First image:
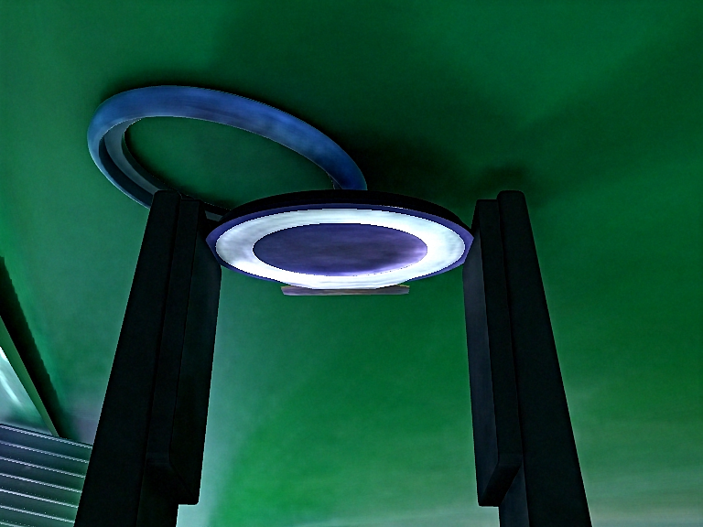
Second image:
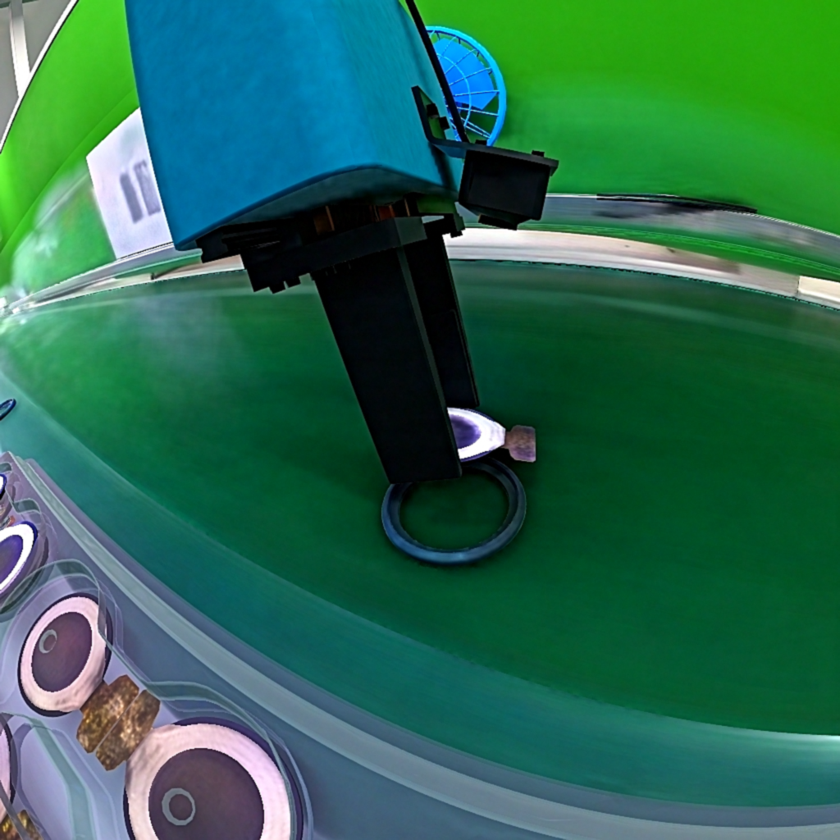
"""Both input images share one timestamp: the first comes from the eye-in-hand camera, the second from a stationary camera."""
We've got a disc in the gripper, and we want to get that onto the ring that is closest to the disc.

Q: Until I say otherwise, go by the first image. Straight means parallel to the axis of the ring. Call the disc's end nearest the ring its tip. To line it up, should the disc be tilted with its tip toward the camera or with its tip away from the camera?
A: Tilt it 3° with its tip away from the camera.

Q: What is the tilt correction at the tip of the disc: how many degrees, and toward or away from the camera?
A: 3° away from the camera

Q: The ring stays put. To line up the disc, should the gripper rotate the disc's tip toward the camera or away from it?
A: Rotate the tip 3° away from the camera.

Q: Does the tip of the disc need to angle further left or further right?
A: Further right

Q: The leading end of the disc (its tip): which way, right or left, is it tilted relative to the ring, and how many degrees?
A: Left, 12°

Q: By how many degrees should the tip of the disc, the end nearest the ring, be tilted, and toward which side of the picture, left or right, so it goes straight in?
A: 12° to the right

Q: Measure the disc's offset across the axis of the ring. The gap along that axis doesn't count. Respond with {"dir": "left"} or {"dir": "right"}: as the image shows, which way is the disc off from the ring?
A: {"dir": "right"}

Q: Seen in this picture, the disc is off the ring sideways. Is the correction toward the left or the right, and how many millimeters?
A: Toward the left, 22.1 mm
